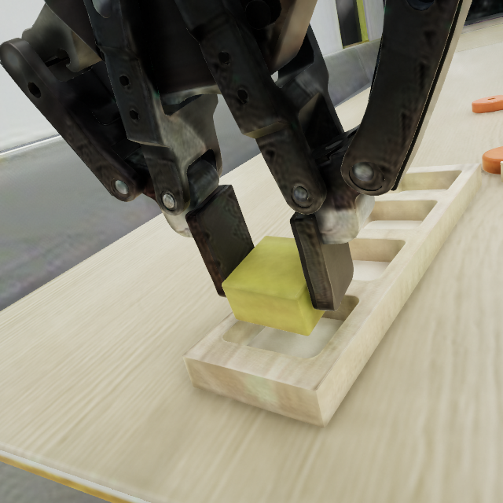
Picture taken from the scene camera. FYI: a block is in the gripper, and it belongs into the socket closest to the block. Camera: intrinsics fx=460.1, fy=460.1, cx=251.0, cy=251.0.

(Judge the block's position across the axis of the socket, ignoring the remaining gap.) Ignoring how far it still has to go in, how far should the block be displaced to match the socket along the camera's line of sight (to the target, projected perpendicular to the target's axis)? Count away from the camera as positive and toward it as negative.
-3.7 mm
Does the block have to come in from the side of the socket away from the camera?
Yes
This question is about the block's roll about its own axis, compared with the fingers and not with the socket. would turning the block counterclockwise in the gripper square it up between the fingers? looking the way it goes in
yes
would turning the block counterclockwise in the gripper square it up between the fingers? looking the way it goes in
yes
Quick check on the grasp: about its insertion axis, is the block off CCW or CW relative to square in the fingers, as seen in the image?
CW
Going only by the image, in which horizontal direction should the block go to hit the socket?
Leftward
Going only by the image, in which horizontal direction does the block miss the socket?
Rightward
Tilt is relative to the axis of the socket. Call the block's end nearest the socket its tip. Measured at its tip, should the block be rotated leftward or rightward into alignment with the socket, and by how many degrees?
Leftward, 4°
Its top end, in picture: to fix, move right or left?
right
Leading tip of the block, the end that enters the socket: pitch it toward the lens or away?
Toward the lens
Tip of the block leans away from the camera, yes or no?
Yes
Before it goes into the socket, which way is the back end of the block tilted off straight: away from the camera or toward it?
The back end is tilted 10° toward the camera.
